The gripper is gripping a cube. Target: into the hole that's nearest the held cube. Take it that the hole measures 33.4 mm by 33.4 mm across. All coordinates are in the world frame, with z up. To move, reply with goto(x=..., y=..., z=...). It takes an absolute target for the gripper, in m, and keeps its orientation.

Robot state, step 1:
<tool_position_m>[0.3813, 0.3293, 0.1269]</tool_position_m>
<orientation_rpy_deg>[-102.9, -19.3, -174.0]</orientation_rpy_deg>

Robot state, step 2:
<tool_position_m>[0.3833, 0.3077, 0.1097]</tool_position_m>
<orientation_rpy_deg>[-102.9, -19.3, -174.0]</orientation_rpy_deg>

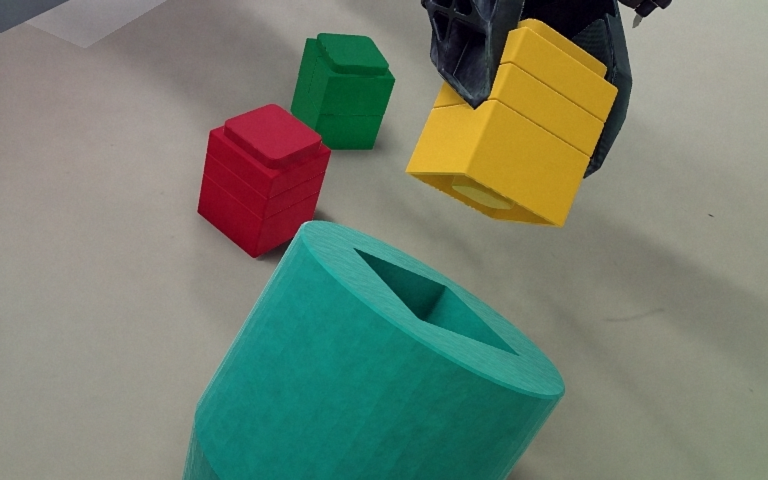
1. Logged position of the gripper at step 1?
[0.3813, 0.3293, 0.1269]
